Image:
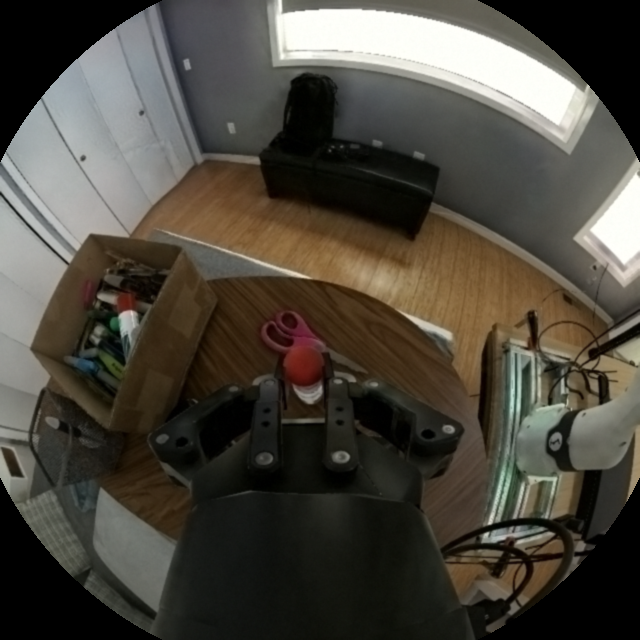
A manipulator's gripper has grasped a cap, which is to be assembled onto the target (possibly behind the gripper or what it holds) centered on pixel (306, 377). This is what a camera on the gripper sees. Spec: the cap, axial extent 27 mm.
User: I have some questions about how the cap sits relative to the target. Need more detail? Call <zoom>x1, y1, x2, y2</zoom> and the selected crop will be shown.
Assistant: <zoom>260, 320, 360, 420</zoom>
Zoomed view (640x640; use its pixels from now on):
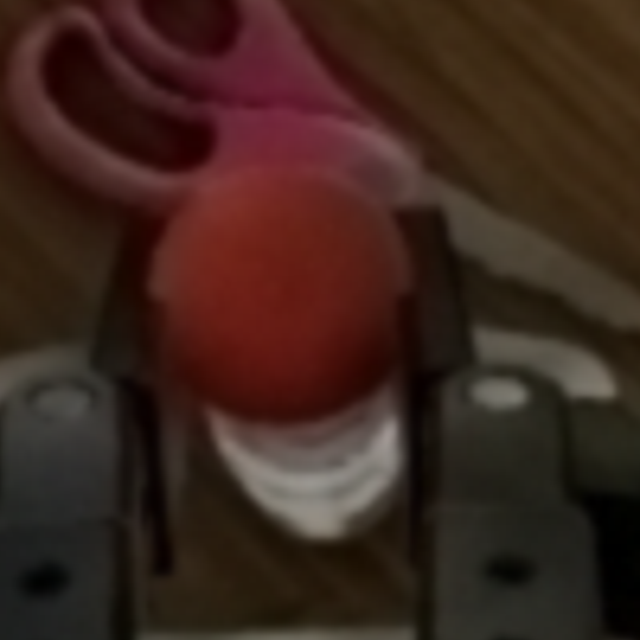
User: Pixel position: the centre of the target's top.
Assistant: [300, 370]
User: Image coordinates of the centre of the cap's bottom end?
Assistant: [289, 321]
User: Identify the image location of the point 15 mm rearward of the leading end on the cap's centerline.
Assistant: [285, 305]
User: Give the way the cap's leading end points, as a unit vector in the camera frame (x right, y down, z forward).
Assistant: [-0.03, 0.31, 0.95]
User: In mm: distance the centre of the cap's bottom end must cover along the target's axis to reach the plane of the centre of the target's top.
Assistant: Unclear when looking along the axis: roughly 1 to 21 mm. A side view would settle it.
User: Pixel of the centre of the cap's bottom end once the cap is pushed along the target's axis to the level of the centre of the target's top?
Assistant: [292, 332]
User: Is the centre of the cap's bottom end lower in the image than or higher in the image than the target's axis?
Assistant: higher
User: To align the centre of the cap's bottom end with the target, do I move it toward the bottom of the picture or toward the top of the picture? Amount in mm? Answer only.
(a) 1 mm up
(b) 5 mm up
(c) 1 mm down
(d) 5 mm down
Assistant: d
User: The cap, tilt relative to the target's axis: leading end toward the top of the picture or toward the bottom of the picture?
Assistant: up
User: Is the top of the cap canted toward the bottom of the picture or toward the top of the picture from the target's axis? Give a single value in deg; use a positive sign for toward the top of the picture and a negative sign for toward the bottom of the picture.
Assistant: -6
